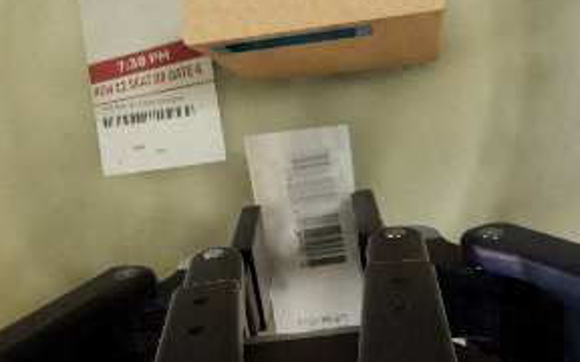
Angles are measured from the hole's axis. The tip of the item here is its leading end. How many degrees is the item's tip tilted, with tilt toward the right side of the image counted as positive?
-4°
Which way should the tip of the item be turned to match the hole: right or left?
Right
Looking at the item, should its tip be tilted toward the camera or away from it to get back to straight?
away
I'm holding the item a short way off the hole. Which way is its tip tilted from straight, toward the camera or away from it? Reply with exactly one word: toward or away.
toward
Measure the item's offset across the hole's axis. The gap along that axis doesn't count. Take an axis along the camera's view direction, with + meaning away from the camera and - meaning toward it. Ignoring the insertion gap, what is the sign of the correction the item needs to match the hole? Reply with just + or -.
-
